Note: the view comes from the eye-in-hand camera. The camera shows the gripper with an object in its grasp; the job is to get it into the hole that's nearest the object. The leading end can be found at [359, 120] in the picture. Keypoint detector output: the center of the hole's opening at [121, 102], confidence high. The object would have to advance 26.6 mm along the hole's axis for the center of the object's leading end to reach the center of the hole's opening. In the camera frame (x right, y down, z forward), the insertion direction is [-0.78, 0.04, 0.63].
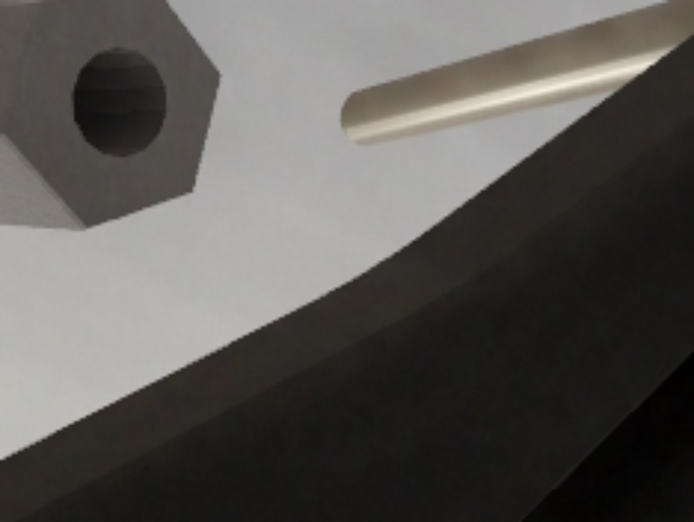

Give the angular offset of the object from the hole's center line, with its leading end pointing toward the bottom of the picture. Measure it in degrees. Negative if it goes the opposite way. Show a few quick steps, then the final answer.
Leading end at [359, 120]
30 mm back along its center line: [626, 50]
If it were straight, that would be at [686, 116]
The difference has a component of 65.6 px toward the top of the picture
At about 15.9 px/mm, that's 65.6 / 15.9 = 4.1 mm
Its rear end leans asin(4.1 / 30) = 8° that way, so its leading end points toward the bottom of the picture
=> 8

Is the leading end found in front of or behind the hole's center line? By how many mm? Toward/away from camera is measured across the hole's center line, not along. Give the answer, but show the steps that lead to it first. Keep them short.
Leading end at [359, 120], hole at [121, 102]
Gap along the axis ≈ 26.6 mm
Pushed straight in, it lands at [155, 122]
Its miss has a component of 34.4 px away from the viewer
Scale that way ≈ 9.41 px/mm
Offset = 34.4 / 9.41 = 3.7 mm
=> behind, 3.7 mm

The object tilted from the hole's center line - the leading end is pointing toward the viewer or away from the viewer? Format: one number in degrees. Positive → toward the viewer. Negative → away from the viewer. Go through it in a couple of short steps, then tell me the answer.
If it were straight, the object would be seen about 44° from end-on
It's seen about 34° from end-on
Its rear end leans 44 - 34 = 10° toward the viewer, so its leading end points away from the viewer
=> -10
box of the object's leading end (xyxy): [334, 91, 383, 148]
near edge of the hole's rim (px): [71, 102]
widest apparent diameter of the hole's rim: 109 px
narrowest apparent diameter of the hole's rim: 93 px
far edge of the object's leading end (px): [383, 118]
